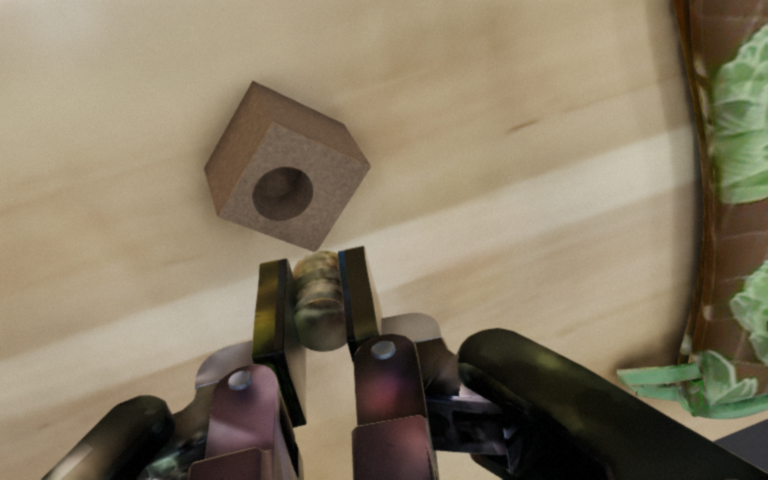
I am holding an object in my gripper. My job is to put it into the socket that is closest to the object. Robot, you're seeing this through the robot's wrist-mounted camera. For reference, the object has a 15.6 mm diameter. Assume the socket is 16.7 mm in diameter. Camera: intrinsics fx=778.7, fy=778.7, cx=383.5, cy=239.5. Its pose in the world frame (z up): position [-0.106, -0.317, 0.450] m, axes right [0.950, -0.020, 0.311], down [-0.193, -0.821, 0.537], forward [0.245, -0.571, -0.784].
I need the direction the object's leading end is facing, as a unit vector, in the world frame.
[0.22, -0.09, -0.97]
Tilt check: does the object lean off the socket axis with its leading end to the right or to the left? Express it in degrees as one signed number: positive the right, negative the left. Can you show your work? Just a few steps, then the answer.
Leading end at (322, 274)
20 mm back along its center line: (325, 321)
If it were straight, that would be at (344, 324)
The difference has a component of 16.4 px to the left
At about 4.4 px/mm, that's 16.4 / 4.4 = 3.7 mm
Its tail end leans asin(3.7 / 20) = 11° that way, so its leading end points to the right
=> 11
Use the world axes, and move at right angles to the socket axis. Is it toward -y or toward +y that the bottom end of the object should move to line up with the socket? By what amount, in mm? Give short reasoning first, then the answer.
Move to the right ≈ -1.2 mm, along [0.97, 0.25, 0.00]
Move further from the camera ≈ -8.3 mm, along [0.25, -0.97, 0.00]
y: -1.2 × 0.25 + -8.3 × -0.97 = 7.8 mm
=> 7.8 mm +y
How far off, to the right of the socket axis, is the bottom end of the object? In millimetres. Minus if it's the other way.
1.2
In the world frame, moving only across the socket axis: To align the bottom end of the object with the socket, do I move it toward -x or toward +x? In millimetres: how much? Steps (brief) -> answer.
Move to the right ≈ -1.2 mm, along [0.97, 0.25, 0.00]
Move further from the camera ≈ -8.3 mm, along [0.25, -0.97, 0.00]
x: -1.2 × 0.97 + -8.3 × 0.25 = -3.2 mm
=> 3.2 mm -x
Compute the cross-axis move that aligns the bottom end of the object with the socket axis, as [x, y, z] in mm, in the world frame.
[-3.2, 7.7, 0.0]
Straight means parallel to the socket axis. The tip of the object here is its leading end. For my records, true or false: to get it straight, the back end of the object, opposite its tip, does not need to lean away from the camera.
False
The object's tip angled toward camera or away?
away
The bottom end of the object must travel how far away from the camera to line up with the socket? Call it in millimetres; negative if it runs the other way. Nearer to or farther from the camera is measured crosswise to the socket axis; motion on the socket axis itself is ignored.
-8.3
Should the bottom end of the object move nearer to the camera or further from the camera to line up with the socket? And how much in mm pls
8.3 mm nearer
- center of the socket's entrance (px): (283, 194)
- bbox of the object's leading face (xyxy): [291, 248, 353, 300]
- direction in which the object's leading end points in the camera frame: [-0.10, -0.49, 0.87]
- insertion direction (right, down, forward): [-0.31, -0.54, 0.78]
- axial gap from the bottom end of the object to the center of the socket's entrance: 28.5 mm
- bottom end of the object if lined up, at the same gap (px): (307, 252)
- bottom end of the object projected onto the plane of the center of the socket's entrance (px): (297, 216)
